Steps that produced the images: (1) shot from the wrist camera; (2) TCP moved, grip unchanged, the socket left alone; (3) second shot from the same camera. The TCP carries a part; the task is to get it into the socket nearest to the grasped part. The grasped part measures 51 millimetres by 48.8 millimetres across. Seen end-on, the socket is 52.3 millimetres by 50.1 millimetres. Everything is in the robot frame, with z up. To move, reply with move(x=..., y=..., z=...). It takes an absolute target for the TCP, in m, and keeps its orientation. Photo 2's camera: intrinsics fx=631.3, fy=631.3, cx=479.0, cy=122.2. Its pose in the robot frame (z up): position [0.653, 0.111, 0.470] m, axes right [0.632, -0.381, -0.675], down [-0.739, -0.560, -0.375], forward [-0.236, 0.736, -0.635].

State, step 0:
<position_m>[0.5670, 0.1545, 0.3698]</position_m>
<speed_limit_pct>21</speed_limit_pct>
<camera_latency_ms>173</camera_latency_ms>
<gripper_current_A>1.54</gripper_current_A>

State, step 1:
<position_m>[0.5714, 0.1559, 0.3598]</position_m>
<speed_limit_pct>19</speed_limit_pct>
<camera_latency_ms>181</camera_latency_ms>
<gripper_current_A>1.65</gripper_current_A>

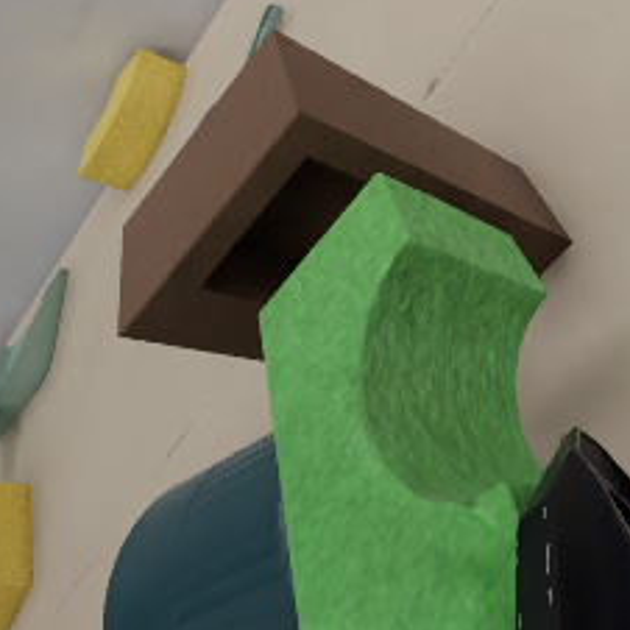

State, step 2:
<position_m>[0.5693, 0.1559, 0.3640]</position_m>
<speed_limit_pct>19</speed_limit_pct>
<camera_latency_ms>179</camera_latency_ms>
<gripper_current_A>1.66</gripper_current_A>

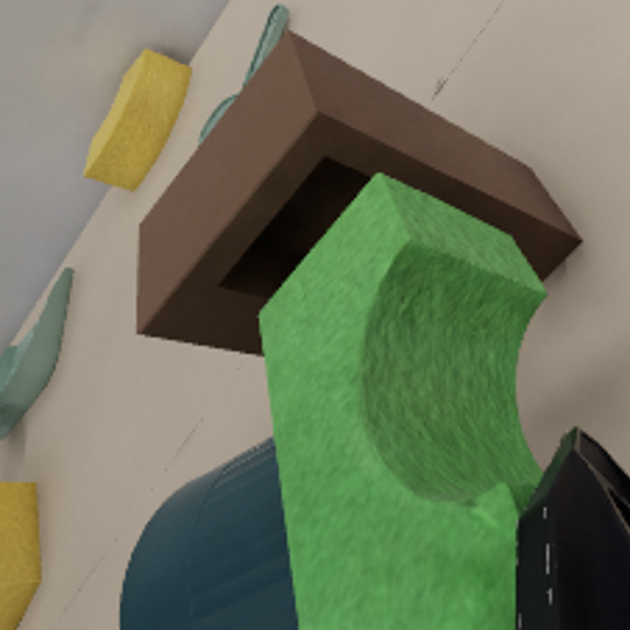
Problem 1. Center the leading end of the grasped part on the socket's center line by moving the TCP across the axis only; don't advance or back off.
move(x=0.5529, y=0.1559, z=0.3623)
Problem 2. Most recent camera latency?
179 ms
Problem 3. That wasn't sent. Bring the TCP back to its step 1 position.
move(x=0.5714, y=0.1559, z=0.3598)
